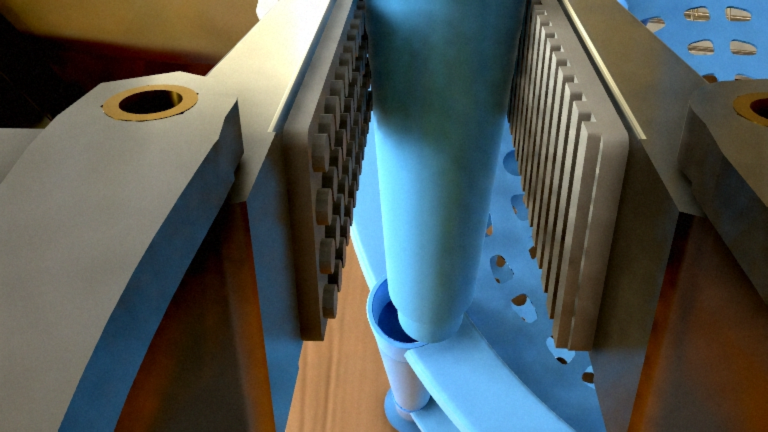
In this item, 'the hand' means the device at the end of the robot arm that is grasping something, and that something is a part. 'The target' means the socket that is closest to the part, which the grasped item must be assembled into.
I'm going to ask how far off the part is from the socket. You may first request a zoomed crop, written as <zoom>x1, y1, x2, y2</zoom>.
<zoom>340, 200, 530, 390</zoom>
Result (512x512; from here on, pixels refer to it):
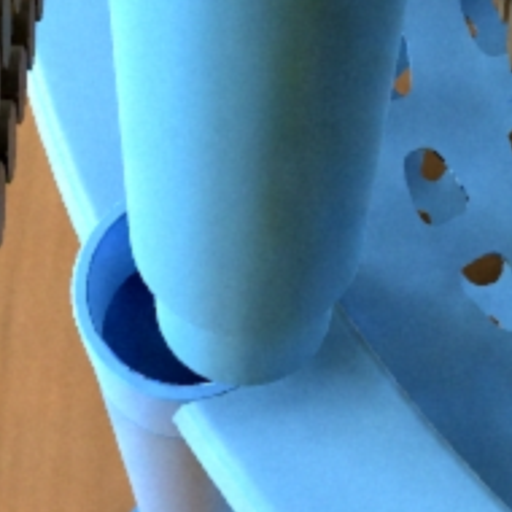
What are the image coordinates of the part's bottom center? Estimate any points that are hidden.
(243, 305)
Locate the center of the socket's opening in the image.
(184, 288)
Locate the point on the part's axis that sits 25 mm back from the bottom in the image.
(248, 196)
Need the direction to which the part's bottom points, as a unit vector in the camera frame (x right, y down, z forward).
[0.04, 0.50, 0.87]
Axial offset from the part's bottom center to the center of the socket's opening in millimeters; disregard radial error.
Unclear from nearly end-on: probably 0 to 15 mm. A look from the side would help.
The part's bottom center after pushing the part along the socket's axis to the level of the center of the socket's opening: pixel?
(242, 313)
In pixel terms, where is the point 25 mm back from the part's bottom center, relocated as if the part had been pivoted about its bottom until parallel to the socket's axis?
(249, 246)
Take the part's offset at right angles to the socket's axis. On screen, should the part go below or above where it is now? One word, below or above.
above
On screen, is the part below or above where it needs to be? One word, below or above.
below
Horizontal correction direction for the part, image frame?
left
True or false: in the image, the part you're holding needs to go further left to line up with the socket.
True
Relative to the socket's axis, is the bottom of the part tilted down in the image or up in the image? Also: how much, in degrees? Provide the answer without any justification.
11° down
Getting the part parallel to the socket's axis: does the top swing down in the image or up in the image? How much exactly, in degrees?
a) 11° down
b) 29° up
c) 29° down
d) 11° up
a
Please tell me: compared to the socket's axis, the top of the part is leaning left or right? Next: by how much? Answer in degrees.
0°
